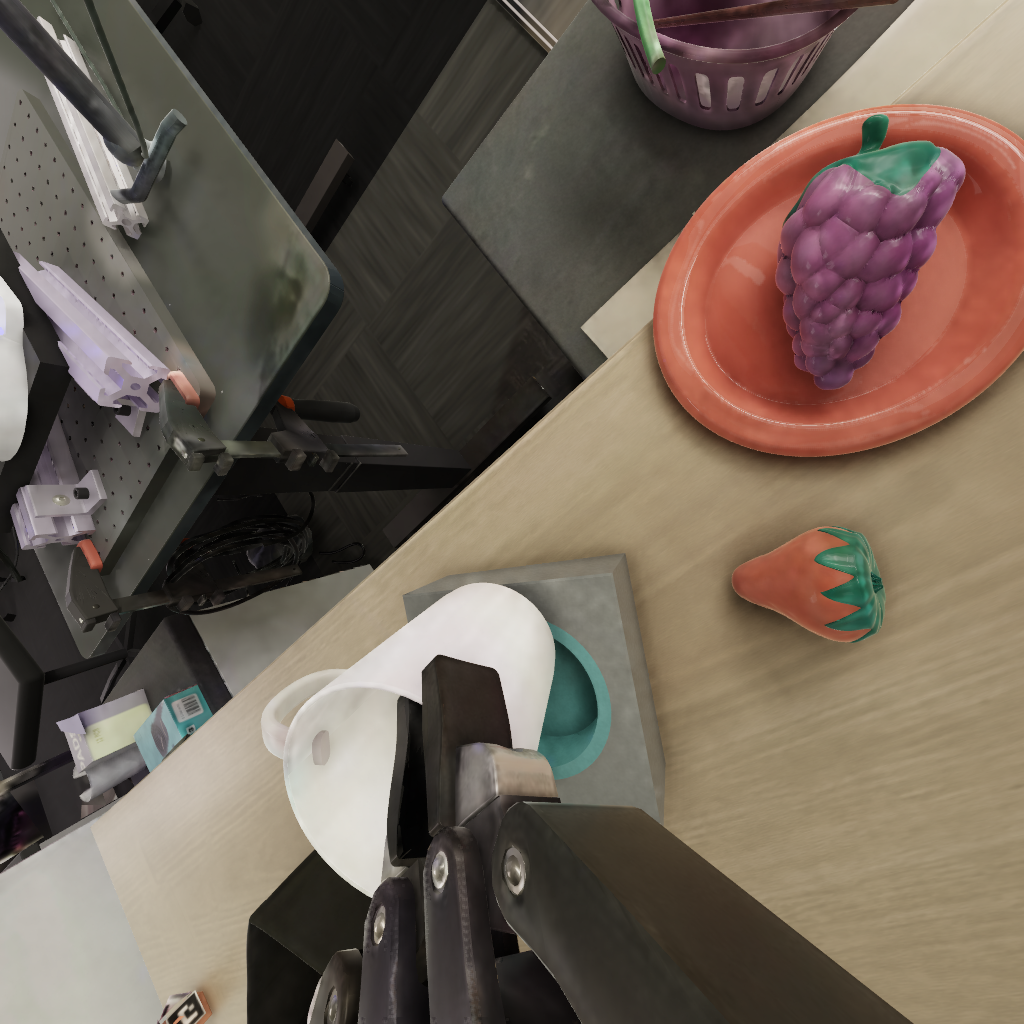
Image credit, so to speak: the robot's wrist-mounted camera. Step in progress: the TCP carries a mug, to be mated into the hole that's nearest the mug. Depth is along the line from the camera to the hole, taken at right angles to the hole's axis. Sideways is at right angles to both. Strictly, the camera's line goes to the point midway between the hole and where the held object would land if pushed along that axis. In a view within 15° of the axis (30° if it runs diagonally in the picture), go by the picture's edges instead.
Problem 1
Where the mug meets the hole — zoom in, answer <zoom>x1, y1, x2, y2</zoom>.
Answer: <zoom>210, 420, 630, 840</zoom>
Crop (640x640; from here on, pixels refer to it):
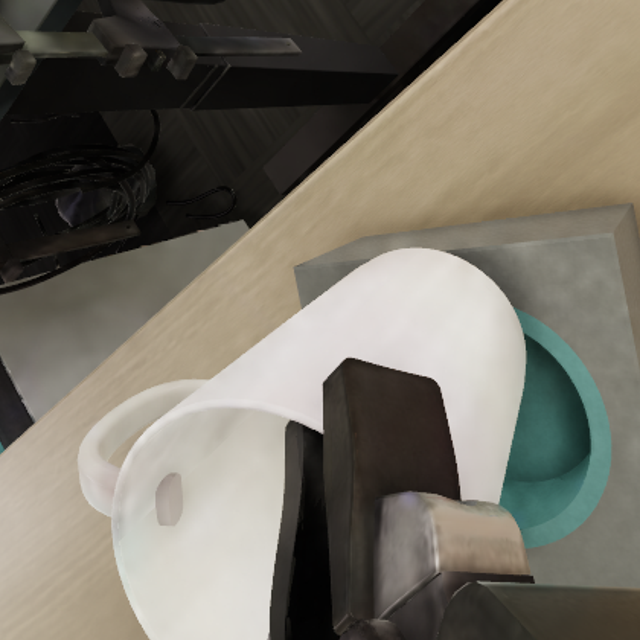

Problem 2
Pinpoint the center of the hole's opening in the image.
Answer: (484, 423)

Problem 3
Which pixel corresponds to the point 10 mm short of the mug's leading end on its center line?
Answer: (416, 361)

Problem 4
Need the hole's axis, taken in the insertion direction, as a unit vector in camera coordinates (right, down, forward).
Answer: [0.39, -0.08, 0.92]

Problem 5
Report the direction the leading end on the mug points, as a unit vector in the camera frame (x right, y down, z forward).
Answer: [0.27, -0.20, 0.94]

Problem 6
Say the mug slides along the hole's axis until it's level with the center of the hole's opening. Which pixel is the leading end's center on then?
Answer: (436, 335)

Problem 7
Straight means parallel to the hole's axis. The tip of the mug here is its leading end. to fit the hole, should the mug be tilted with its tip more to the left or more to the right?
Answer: right

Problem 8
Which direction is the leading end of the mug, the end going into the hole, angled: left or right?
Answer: left

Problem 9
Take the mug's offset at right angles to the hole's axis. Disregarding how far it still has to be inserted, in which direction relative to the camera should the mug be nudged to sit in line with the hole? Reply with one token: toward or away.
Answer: away

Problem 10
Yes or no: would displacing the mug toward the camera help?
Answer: No
